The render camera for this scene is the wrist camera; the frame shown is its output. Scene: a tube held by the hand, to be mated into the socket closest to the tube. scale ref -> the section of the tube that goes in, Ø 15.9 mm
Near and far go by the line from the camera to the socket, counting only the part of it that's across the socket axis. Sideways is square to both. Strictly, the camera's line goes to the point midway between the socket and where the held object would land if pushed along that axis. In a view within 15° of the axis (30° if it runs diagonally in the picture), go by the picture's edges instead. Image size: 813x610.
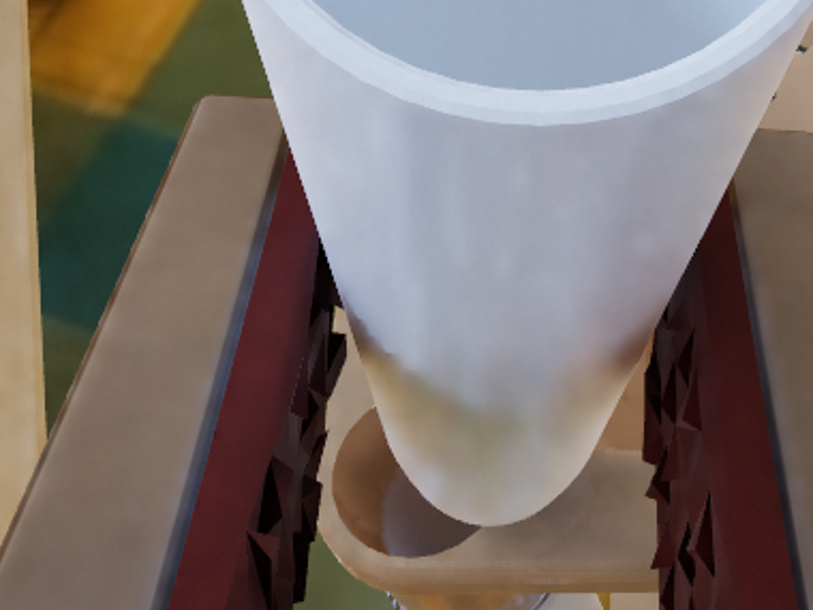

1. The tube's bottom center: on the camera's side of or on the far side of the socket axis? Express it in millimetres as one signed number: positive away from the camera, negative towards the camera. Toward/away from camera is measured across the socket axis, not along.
-4.4

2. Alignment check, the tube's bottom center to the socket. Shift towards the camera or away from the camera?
Away

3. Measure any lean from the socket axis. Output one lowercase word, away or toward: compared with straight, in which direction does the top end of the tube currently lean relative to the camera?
toward

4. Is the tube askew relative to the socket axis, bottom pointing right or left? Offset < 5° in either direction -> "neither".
neither

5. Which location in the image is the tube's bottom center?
[489, 436]

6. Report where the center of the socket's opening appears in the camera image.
[420, 470]

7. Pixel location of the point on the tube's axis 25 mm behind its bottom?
[493, 388]

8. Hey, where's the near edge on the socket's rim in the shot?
[458, 545]

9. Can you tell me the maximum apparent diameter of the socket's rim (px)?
185

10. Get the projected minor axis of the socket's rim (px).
161

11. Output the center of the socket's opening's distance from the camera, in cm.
17.6 cm

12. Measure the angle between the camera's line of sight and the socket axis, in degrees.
28.6

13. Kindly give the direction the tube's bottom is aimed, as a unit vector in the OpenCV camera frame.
[-0.01, 0.31, 0.95]

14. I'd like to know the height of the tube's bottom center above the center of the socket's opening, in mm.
7.5

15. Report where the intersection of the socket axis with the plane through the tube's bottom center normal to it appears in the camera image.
[399, 434]

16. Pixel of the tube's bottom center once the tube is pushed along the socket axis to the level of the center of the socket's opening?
[507, 472]

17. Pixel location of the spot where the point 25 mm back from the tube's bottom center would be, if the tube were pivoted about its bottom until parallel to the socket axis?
[419, 291]

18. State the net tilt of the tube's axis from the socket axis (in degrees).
22.1
